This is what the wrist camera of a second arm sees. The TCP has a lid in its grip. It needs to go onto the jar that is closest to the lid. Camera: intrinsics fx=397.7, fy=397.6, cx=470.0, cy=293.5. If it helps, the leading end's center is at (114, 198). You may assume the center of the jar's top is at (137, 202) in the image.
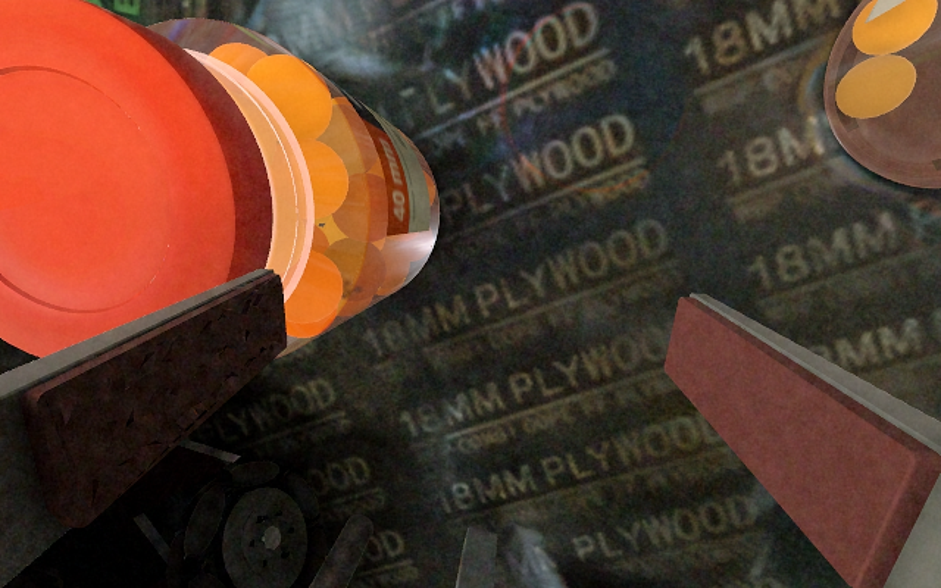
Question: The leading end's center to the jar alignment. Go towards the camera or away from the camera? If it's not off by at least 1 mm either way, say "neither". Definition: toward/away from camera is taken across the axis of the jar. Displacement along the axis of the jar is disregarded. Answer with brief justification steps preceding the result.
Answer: Leading end at (114, 198), jar at (137, 202)
Gap along the axis ≈ 7.7 mm
Pushed straight on, it lands at (133, 199)
Its miss has a component of 4.0 px away from the camera
Scale that way ≈ 2.2 px/mm
Offset = 4.0 / 2.2 = 1.8 mm
Answer: towards
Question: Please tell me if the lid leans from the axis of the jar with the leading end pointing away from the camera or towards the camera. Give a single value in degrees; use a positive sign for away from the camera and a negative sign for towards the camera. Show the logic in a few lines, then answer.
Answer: If it were straight, the lid would be seen about 48° from end-on
It's seen about 45° from end-on
Its back end leans 48 - 45 = 3° towards the camera, so its leading end points away from the camera
Answer: 3
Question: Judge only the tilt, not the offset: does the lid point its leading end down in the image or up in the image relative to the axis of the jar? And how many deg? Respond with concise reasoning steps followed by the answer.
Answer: Leading end at (114, 198)
20 mm back along its center line: (59, 198)
If it were straight, that would be at (55, 195)
The difference has a component of 2.3 px down in the image
At about 3.07 px/mm, that's 2.3 / 3.07 = 0.7 mm
Its back end leans asin(0.7 / 20) = 2° that way, so its leading end points up in the image
Answer: 2° up
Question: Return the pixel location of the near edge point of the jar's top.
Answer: (279, 209)
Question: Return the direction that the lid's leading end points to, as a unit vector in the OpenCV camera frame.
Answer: [0.06, -0.23, 0.97]
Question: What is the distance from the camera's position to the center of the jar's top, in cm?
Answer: 21.4 cm
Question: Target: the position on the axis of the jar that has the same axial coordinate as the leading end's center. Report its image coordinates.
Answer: (118, 202)
